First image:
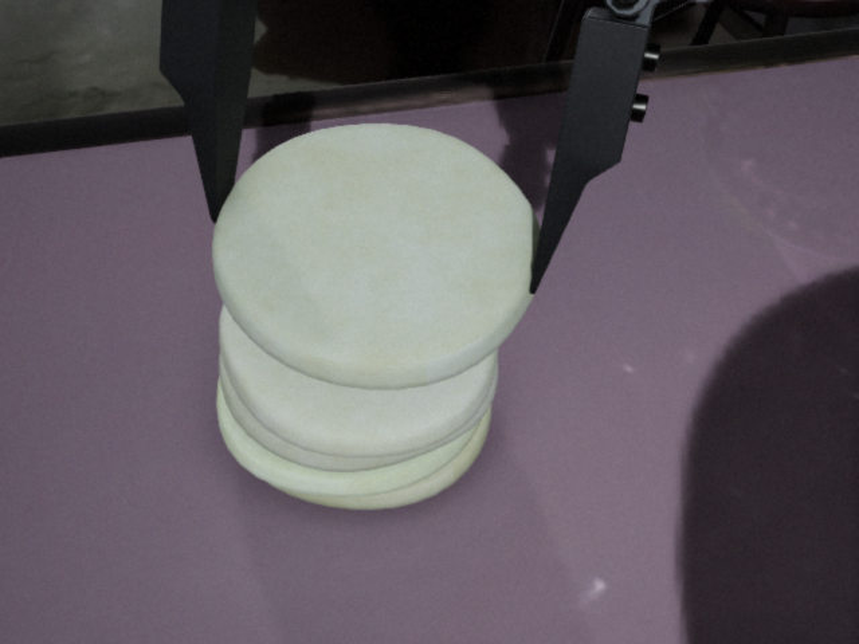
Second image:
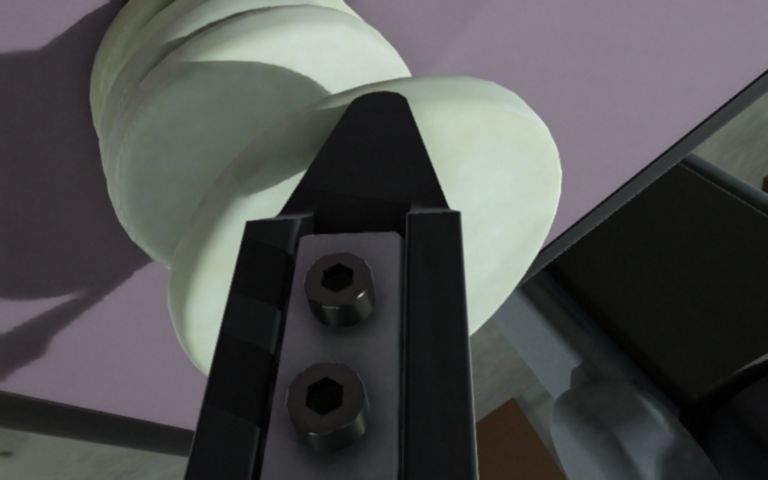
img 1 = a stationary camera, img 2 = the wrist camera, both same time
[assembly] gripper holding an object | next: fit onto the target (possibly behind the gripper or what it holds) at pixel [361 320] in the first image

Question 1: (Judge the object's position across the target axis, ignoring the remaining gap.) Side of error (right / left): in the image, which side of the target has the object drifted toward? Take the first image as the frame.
Right
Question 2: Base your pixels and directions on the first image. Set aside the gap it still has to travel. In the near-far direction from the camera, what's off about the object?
It's too near the camera.
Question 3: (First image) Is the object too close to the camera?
Yes.
